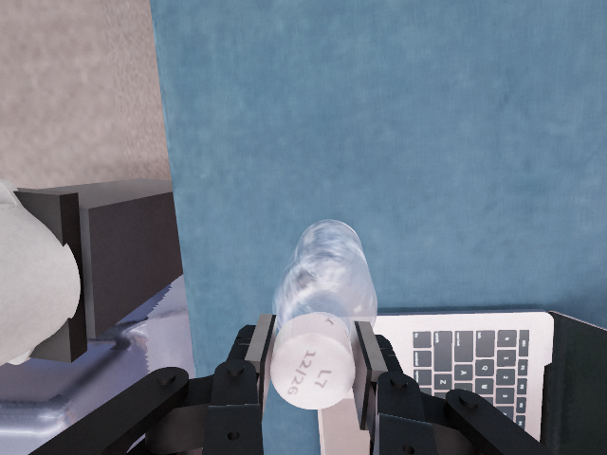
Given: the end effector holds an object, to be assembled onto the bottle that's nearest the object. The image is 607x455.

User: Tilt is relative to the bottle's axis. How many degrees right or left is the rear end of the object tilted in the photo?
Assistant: 4° right.
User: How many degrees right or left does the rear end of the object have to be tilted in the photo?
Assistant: 4° left.
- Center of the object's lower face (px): (312, 349)
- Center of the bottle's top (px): (320, 338)
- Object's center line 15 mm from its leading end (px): (312, 370)
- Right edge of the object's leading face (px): (350, 354)
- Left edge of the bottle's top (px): (291, 334)
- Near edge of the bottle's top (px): (324, 311)
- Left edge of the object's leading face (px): (274, 344)
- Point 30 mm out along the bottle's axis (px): (316, 380)
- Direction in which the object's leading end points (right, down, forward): [0.03, -0.19, 0.98]
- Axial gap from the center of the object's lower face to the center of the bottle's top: 10.7 mm
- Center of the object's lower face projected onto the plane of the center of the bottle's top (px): (314, 336)
